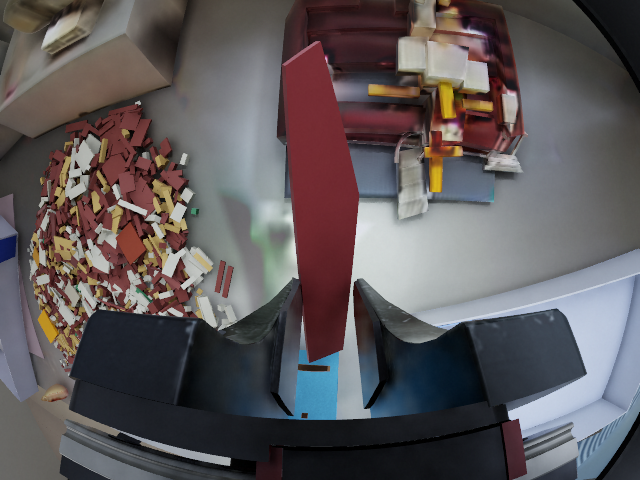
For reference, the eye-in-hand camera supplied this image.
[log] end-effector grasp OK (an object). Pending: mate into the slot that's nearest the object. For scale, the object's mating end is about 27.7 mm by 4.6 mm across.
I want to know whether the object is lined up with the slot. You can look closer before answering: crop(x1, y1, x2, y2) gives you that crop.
crop(260, 250, 430, 420)
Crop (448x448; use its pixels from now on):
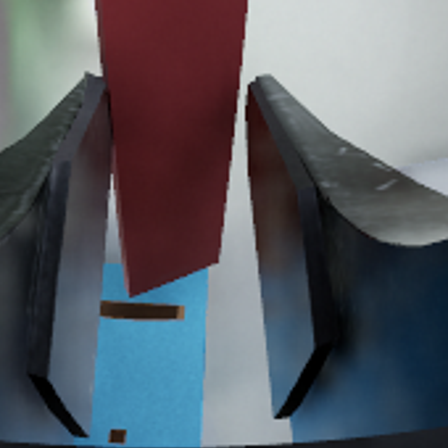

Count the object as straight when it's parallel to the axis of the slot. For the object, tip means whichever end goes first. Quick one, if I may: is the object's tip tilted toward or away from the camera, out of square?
Away

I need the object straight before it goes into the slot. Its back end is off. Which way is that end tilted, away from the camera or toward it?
Toward the camera.

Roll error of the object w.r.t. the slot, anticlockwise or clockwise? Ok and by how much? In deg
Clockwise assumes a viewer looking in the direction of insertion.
Anticlockwise, 28°

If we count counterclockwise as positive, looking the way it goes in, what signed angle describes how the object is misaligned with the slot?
28°

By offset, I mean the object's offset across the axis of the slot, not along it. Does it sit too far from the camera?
No.

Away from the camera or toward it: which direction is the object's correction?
Away from the camera.

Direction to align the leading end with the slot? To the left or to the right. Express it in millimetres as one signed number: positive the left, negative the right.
12.5

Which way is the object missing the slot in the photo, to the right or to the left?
It's missing it to the right.

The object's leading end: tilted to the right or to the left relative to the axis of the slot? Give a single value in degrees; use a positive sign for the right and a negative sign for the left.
1

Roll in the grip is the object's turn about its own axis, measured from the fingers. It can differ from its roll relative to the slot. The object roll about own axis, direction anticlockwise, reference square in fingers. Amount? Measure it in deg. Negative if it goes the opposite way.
24
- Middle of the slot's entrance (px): (131, 311)
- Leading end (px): (172, 275)
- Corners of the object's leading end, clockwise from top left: (124, 287), (213, 251), (219, 262), (130, 298)
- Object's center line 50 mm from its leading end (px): (171, 179)
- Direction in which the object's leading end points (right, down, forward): [0.02, 0.76, 0.65]
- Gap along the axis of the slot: 27.7 mm
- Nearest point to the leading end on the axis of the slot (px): (127, 262)
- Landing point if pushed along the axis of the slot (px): (172, 322)
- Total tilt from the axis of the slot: 7°
